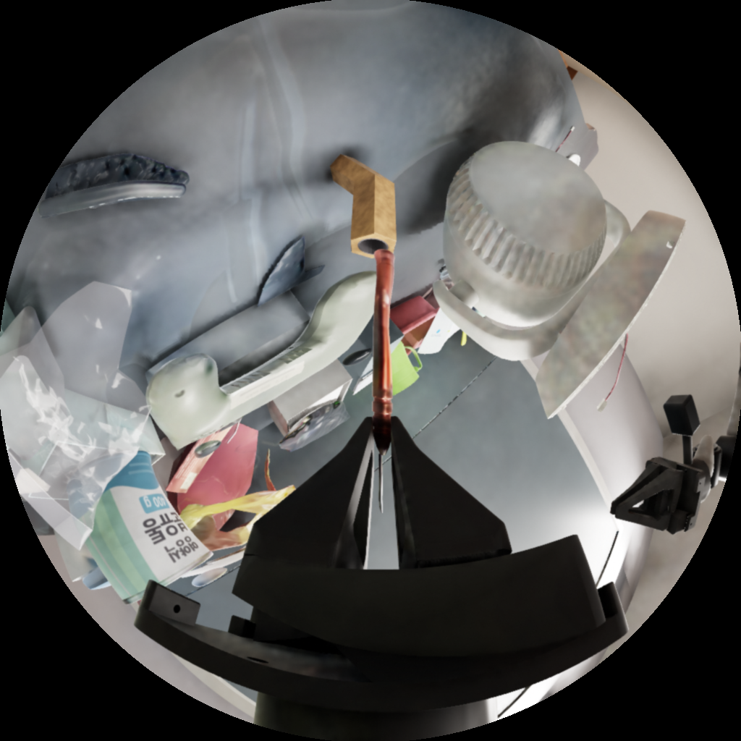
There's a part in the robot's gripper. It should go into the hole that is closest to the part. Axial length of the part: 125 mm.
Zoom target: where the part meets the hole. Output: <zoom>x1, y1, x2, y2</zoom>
<zoom>330, 230, 450, 350</zoom>
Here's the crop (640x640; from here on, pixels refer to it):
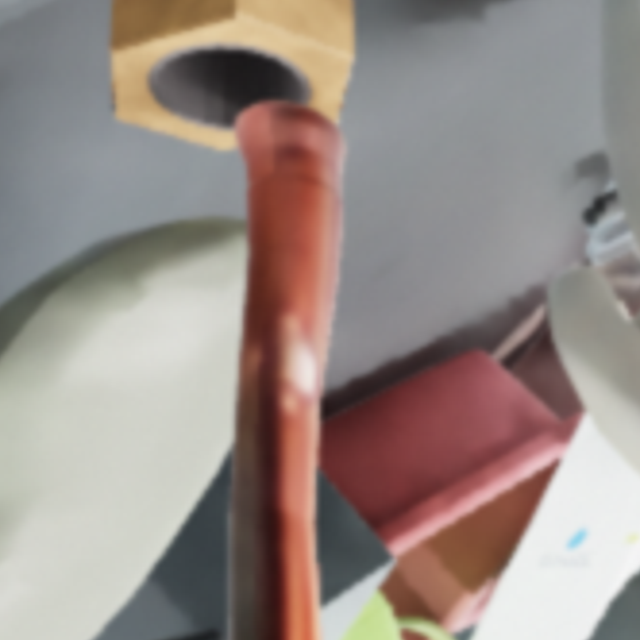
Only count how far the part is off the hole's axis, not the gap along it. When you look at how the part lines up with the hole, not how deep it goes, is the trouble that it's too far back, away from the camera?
Yes
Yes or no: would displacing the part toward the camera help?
Yes
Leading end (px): (288, 123)
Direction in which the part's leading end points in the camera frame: [0.02, -1.00, 0.06]
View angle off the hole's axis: 59.0°
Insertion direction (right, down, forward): [0.02, -1.00, 0.06]
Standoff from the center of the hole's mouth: 0.003 m
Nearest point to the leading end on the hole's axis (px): (228, 113)
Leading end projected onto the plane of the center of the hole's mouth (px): (288, 100)
